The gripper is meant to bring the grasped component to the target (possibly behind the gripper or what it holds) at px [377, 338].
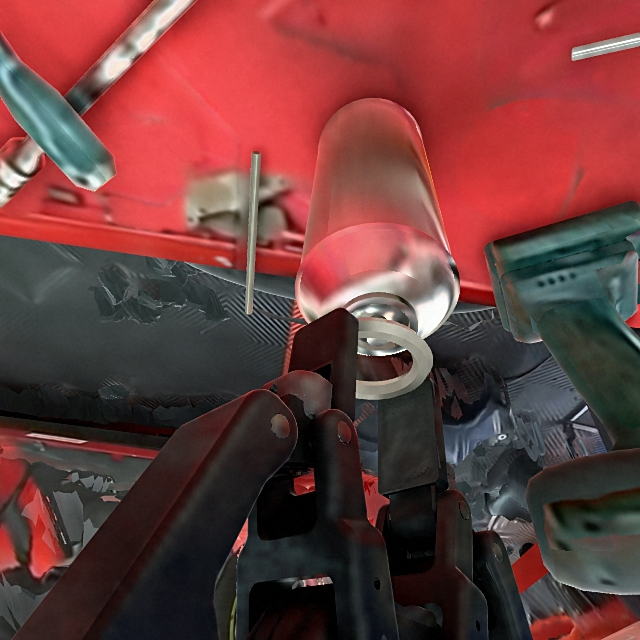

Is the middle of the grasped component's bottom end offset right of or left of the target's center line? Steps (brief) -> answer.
Leading end at (369, 354), target at (377, 338)
Gap along the axis ≈ 13.2 mm
Pushed straight on, it lands at (368, 328)
Its miss has a component of 8.8 px left
Scale that way ≈ 2.8 px/mm
Offset = 8.8 / 2.8 = 3.1 mm
=> left
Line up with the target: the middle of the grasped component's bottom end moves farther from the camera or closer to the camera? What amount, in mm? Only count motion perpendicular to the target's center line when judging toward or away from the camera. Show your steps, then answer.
Leading end at (369, 354), target at (377, 338)
Gap along the axis ≈ 13.2 mm
Pushed straight on, it lands at (368, 328)
Its miss has a component of 11.2 px closer to the camera
Scale that way ≈ 2.0 px/mm
Offset = 11.2 / 2.0 = 5.6 mm
=> farther, 5.6 mm
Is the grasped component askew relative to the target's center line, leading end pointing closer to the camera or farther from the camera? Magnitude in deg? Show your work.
Leading end at (369, 354)
10 mm back along its center line: (368, 379)
If it were straight, that would be at (369, 377)
The difference has a component of 2.2 px farther from the camera
At about 2.04 px/mm, that's 2.2 / 2.04 = 1.1 mm
Its rear end leans asin(1.1 / 10) = 6° that way, so its leading end points closer to the camera
=> closer, 6 deg
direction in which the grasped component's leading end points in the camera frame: [0.10, -0.75, 0.65]
